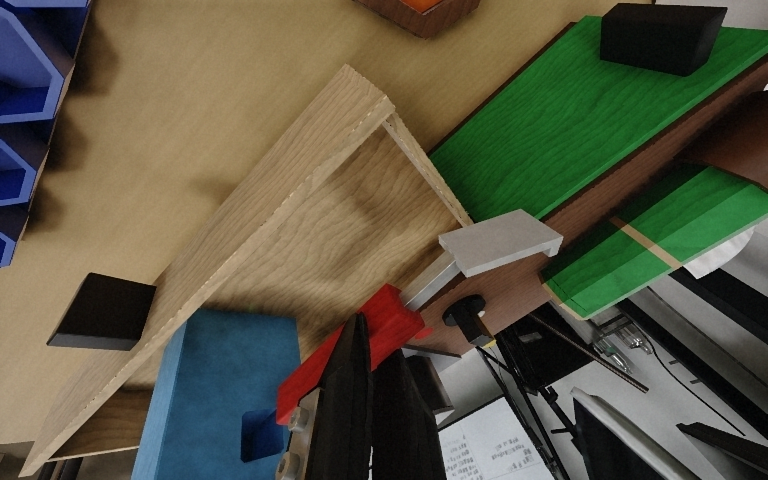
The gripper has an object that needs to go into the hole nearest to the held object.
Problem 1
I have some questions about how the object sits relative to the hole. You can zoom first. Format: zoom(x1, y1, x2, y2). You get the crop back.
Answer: zoom(220, 360, 340, 480)
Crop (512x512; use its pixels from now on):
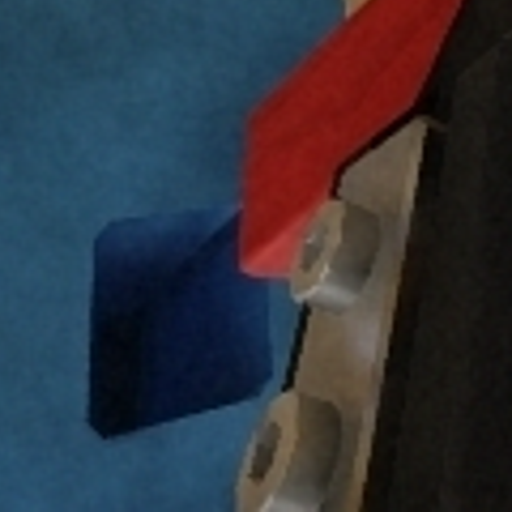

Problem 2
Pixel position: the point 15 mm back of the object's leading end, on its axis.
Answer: [384, 128]

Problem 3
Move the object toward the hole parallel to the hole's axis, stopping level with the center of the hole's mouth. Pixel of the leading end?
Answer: [211, 282]

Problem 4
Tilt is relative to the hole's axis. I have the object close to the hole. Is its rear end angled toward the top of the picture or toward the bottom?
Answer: Top

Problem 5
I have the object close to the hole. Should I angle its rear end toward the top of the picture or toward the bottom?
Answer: Bottom

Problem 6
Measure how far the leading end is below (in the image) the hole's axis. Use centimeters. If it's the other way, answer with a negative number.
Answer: -0.35

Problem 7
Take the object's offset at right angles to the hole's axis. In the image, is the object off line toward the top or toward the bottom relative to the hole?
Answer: Toward the top

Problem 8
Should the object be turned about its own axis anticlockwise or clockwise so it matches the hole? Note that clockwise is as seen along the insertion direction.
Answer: anticlockwise

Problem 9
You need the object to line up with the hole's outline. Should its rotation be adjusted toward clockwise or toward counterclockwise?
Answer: It should be adjusted toward counterclockwise.

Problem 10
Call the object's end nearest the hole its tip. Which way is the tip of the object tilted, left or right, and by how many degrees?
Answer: Left, 3 degrees

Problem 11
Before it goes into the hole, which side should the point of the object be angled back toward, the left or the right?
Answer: It should be angled back toward the right.

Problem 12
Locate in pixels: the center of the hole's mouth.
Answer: [183, 308]

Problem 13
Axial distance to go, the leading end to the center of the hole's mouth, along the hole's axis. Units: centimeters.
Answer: 2.38 cm

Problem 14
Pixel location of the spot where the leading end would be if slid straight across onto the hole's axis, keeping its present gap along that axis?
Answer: [281, 221]

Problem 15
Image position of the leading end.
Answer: [308, 196]

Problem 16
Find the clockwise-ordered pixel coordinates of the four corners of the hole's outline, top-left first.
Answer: [94, 223], [262, 199], [273, 393], [86, 443]

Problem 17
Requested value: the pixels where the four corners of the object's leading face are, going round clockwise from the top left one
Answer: [241, 108], [372, 127], [376, 288], [229, 281]
